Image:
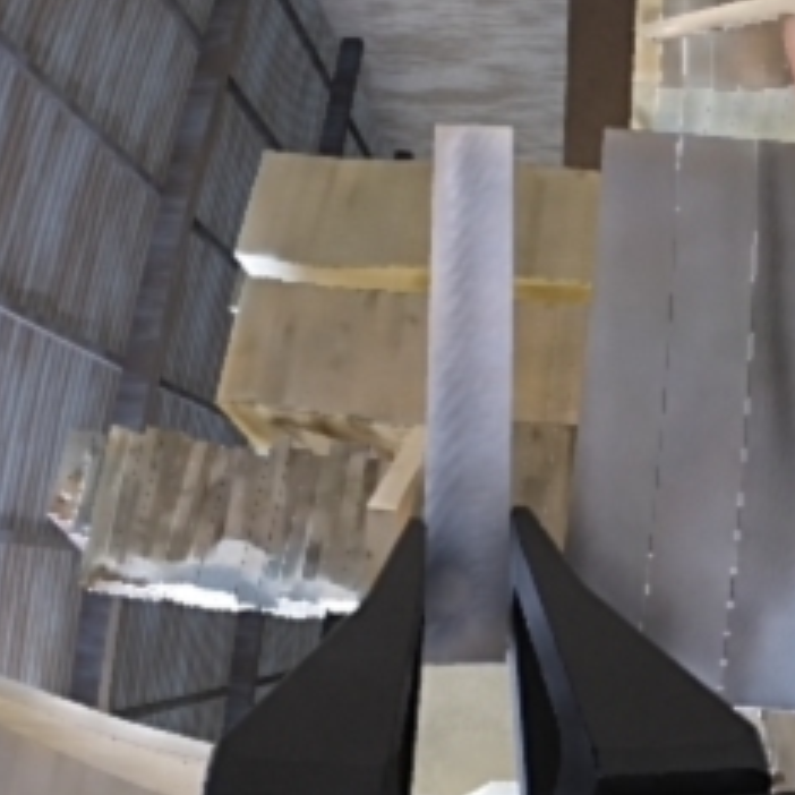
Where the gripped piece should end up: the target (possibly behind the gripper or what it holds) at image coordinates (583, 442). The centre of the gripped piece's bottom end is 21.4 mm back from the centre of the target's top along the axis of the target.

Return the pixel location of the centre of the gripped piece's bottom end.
(492, 413)

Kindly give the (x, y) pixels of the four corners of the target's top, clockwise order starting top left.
(602, 124), (602, 299), (564, 656), (543, 695)

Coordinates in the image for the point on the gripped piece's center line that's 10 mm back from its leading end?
(449, 412)

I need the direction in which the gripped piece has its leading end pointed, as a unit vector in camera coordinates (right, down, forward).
[1.00, 0.03, 0.02]

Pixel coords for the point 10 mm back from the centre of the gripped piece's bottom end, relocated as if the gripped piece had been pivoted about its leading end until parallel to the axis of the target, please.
(450, 408)

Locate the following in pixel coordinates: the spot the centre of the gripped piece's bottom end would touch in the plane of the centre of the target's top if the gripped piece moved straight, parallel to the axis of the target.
(585, 422)

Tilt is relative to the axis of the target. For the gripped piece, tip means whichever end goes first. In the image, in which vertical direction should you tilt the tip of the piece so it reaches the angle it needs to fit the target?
Down

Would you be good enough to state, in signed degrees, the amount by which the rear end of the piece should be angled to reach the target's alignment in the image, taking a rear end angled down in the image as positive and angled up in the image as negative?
-5°

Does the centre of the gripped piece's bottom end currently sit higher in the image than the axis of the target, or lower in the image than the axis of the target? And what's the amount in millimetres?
Higher, 4.6 mm

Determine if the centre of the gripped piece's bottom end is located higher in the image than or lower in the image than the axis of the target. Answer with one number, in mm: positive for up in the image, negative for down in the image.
4.6

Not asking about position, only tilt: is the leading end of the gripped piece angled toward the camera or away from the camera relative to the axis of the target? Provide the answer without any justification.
Away

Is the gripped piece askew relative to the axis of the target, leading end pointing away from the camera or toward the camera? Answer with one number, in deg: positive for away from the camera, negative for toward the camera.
11

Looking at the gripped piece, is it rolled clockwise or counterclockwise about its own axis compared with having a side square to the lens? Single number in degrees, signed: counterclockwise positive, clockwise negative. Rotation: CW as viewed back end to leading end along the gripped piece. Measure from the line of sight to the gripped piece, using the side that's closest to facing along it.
7

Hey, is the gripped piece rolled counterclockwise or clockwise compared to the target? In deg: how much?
Clockwise, 3°
